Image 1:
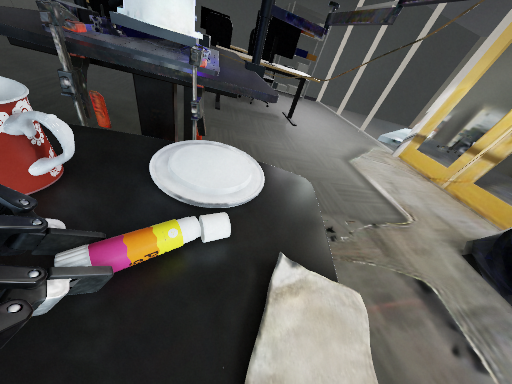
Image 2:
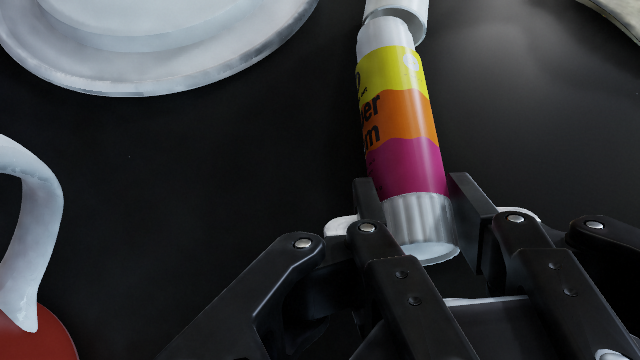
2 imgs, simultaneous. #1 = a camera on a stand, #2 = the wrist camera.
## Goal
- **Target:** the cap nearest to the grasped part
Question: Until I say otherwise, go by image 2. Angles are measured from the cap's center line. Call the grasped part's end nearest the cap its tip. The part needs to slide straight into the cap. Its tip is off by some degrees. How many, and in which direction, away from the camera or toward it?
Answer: 2 degrees, away from the camera.

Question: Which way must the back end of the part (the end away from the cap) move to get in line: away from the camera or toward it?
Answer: Away from the camera

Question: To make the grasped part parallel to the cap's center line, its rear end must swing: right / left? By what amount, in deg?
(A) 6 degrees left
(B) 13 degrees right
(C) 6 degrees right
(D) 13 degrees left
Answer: D

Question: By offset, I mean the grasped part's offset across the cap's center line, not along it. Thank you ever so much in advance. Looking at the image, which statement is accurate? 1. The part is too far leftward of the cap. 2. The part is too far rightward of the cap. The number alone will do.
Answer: 1

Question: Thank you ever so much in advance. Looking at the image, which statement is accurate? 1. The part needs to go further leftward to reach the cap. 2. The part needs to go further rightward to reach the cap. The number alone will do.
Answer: 2
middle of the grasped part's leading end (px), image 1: (196, 226)
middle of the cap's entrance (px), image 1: (201, 229)
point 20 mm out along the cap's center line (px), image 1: (182, 232)
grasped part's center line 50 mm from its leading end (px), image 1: (146, 243)
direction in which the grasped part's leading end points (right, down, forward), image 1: [0.75, -0.21, 0.62]
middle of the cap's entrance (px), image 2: (393, 30)
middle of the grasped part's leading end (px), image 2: (382, 35)
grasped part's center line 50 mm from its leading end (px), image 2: (397, 123)
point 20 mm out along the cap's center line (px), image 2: (388, 63)
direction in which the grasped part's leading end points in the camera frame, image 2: [-0.06, -0.89, 0.46]
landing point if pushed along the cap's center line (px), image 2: (383, 28)
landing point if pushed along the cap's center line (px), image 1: (200, 225)

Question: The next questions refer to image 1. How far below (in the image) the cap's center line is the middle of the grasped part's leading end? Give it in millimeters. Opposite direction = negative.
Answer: -4.2

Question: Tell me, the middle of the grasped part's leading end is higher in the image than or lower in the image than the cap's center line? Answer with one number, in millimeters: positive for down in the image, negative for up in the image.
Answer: -4.2

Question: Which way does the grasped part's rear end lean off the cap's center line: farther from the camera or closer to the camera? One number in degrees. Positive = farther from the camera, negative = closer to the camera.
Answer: -10
